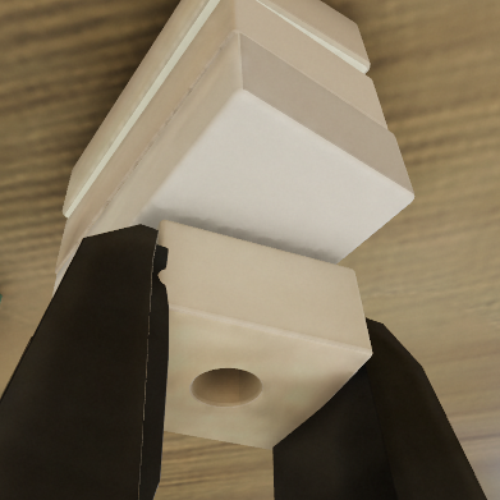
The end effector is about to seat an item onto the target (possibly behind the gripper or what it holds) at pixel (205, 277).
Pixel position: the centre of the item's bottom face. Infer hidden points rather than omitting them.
[225, 304]
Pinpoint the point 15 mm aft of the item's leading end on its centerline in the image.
[227, 388]
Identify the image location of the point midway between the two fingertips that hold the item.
[228, 321]
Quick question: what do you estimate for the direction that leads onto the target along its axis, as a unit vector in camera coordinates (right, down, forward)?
[0.00, -0.72, 0.70]
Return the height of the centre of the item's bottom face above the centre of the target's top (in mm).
2.3 mm
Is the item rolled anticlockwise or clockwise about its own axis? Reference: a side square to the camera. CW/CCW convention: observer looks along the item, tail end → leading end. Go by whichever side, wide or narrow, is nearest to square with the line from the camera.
Clockwise
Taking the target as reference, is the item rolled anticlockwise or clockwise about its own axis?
Anticlockwise
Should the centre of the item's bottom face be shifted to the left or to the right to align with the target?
Left
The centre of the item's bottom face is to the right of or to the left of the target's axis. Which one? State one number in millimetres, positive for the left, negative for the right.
-3.0
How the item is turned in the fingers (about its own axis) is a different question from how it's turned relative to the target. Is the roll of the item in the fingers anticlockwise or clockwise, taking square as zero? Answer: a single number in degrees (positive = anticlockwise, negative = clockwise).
7
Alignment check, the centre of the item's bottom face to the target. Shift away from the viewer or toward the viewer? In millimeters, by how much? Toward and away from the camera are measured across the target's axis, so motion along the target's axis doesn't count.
Toward, 3.8 mm
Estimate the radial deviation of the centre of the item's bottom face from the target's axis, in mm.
4.8 mm
